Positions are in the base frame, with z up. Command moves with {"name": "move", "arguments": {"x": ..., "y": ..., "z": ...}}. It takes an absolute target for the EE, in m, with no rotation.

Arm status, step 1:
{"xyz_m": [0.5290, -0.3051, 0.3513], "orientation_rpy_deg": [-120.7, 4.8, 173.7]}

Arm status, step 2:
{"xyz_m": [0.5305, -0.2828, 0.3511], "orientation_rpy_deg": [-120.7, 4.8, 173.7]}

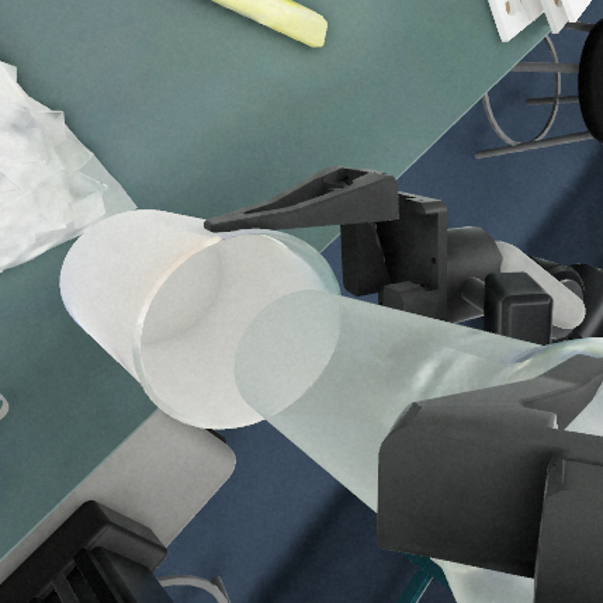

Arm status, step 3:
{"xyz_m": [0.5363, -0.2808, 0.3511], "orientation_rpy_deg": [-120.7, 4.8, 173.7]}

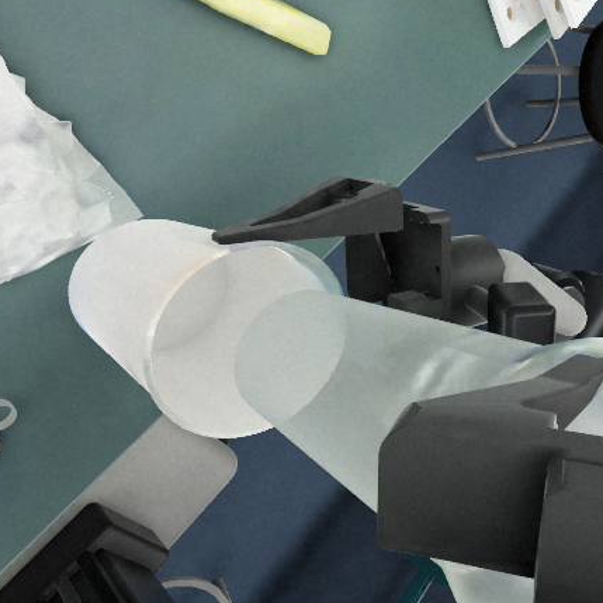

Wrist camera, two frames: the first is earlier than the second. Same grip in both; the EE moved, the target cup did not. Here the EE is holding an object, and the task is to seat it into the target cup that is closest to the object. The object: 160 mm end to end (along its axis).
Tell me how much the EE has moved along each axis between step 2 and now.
[0.0058, 0.0020, 0.0000]
